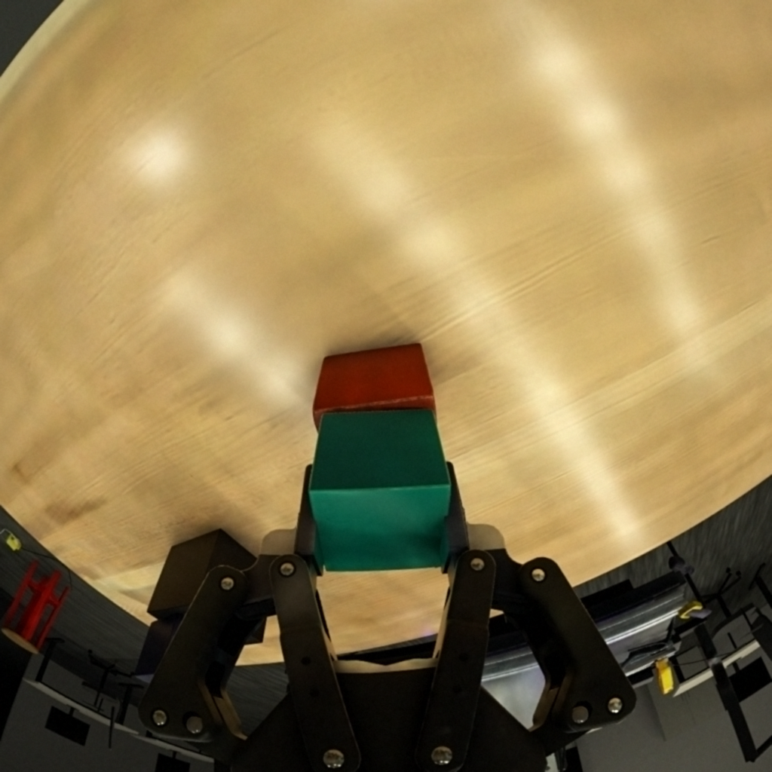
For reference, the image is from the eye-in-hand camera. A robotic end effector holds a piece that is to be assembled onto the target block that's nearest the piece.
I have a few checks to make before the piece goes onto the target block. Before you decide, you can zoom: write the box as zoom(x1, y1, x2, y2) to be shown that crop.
zoom(290, 320, 560, 590)
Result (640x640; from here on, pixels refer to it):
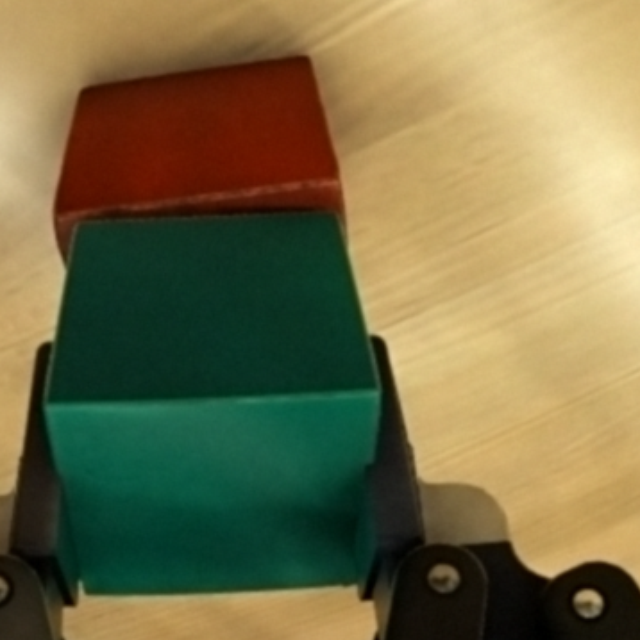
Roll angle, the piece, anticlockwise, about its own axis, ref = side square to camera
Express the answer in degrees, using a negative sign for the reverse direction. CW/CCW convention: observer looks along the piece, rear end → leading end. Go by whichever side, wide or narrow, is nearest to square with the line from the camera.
+1
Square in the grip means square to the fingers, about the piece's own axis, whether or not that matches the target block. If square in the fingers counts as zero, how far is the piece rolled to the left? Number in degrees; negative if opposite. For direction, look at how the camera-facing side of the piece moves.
+2
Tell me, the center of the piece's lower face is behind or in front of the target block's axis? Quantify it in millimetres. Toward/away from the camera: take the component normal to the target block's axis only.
0 mm
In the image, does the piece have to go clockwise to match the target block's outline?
No.
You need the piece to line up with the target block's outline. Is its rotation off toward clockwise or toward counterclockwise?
It's off toward clockwise.
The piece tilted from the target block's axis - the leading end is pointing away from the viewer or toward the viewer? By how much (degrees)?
Away, 1°
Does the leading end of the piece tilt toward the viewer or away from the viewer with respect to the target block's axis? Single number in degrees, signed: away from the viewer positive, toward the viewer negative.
+1
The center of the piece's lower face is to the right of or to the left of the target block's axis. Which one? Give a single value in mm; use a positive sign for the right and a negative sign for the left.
0
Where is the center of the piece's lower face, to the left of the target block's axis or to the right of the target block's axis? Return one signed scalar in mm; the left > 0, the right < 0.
0
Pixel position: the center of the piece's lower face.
(213, 320)
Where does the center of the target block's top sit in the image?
(215, 312)
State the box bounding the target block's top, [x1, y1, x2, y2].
[46, 178, 361, 419]
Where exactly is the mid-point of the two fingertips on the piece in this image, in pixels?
(213, 365)
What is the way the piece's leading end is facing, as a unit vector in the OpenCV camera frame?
[-0.03, -0.49, 0.87]
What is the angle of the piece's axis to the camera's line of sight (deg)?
39°
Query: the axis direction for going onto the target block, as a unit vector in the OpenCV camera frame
[-0.02, -0.51, 0.86]
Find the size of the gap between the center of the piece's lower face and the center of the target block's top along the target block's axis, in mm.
3 mm
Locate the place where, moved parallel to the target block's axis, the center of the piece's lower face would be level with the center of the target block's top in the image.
(212, 311)
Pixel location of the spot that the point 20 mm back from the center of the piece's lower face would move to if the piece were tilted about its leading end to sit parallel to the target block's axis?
(214, 399)
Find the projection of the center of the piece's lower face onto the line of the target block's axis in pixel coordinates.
(215, 321)
